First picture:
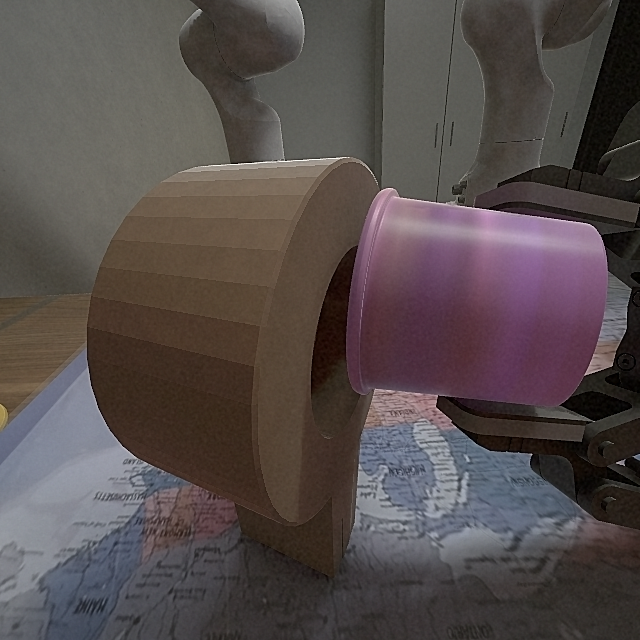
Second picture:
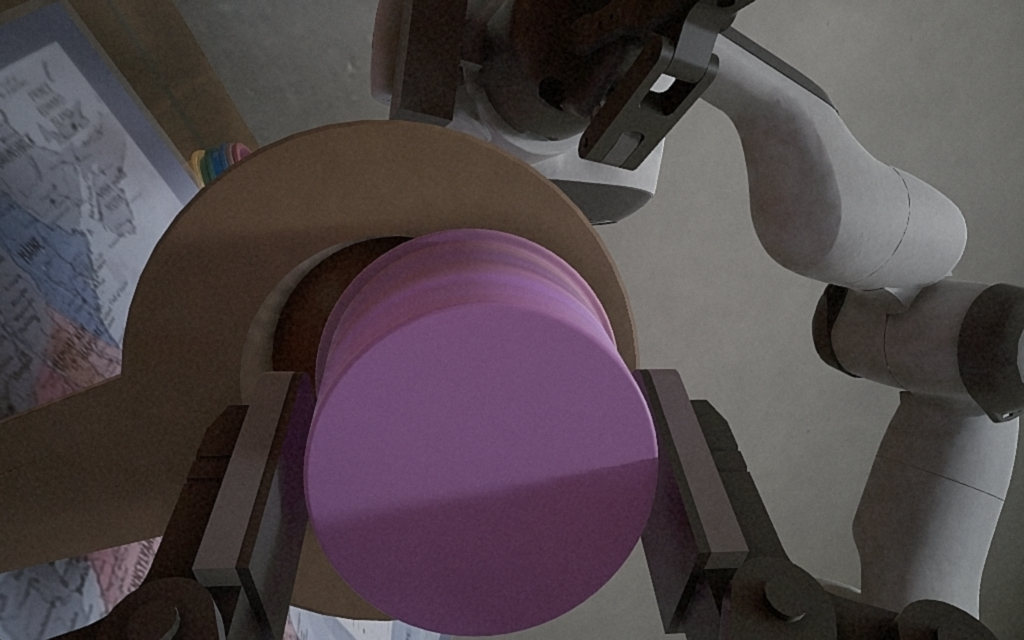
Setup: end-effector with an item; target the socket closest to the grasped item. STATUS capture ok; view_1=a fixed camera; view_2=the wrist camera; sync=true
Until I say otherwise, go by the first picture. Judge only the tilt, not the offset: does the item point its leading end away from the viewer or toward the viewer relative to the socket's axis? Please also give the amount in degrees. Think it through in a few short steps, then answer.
If it were straight, the item would be seen about 76° from end-on
It's seen about 79° from end-on
Its back end leans 79 - 76 = 3° away from the viewer, so its leading end points toward the viewer
So: toward, 3°
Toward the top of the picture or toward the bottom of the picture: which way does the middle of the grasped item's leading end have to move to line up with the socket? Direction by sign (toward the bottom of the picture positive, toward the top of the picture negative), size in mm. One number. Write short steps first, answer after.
Leading end at (374, 294), socket at (352, 341)
Gap along the axis ≈ 6.7 mm
Pushed straight in, it lands at (356, 292)
Its miss has a component of 49.5 px toward the top of the picture
Scale that way ≈ 2.79 px/mm
Offset = 49.5 / 2.79 = 17.7 mm
So: 17.7
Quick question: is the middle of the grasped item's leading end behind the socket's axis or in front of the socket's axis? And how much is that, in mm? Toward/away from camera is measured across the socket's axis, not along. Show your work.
The first picture: leading end at (374, 294), socket at (352, 341)
The second picture: leading end at (470, 379), socket at (392, 382)
Let g be the gap along the axis, d the offset away from the first picture's camera, and s the offset downward in the first picture
s ≈ -17.7 mm
In the first picture it looks 5.0 mm out along the axis: 0.96 g + 0.29 d + 0.02 s = 5.0
In the second picture it looks -5.8 mm out along the axis: 0.23 g + 0.95 d + 0.21 s = -5.8
Solving: g = 6.7 mm, d = -3.8 mm
So: in front, 3.8 mm
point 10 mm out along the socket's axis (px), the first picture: (378, 346)
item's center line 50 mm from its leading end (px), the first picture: (544, 315)
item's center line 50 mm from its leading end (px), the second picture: (484, 467)
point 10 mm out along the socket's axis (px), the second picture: (389, 392)
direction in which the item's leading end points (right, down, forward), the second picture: [-0.11, -0.18, 0.98]
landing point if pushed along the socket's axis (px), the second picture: (469, 373)
